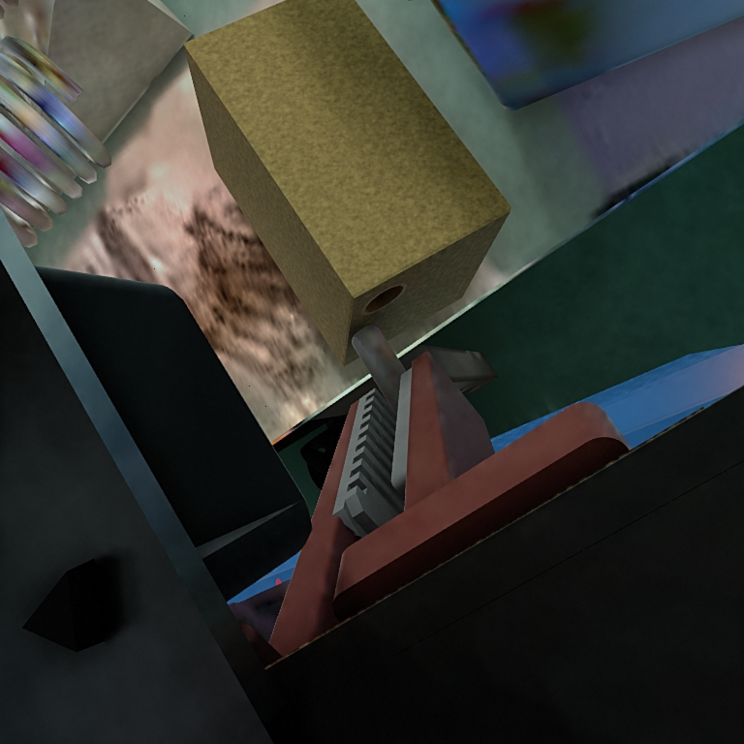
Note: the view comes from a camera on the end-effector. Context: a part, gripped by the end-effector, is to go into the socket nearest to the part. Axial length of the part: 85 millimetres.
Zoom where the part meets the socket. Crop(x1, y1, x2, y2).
crop(270, 240, 450, 420)
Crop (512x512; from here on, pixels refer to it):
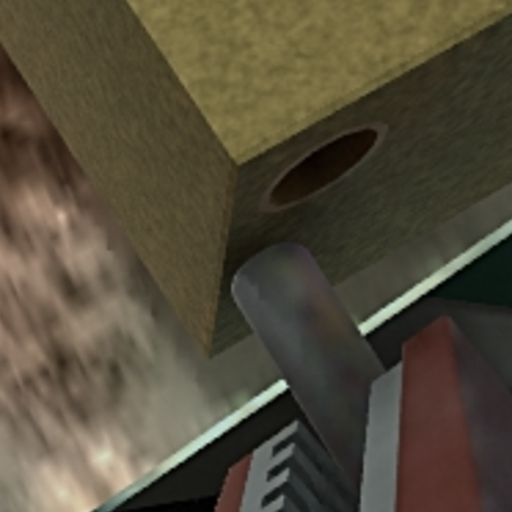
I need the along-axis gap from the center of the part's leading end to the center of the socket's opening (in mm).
0.7
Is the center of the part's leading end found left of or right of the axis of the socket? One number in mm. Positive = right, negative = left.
-7.4
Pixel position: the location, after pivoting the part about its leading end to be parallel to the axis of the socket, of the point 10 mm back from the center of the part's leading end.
(332, 369)
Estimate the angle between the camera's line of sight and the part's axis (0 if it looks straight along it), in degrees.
75
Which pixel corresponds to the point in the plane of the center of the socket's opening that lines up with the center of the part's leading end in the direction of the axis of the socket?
(252, 248)
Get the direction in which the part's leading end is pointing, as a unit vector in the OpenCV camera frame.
[-0.55, -0.81, 0.19]
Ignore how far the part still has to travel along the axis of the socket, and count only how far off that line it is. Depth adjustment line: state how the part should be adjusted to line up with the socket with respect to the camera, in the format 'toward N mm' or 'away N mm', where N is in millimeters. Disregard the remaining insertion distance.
toward 7.1 mm
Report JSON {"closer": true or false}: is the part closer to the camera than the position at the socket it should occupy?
{"closer": false}
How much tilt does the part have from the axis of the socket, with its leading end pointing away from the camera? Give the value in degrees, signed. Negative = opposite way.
0
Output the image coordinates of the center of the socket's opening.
(323, 167)
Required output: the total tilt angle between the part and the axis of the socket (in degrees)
1
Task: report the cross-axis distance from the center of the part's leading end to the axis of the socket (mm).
10.2
